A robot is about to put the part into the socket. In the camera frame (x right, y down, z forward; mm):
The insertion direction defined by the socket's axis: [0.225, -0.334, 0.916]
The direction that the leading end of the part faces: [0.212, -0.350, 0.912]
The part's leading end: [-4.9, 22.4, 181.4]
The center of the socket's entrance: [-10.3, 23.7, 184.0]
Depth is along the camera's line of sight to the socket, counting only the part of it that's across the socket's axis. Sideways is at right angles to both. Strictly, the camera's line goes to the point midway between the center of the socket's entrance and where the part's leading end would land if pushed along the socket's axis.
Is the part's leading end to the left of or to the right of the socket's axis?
Right

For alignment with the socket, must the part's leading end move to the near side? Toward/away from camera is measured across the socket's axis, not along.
No

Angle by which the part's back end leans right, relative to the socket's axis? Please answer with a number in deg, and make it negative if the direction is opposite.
1

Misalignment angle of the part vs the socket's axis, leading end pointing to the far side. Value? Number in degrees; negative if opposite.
0
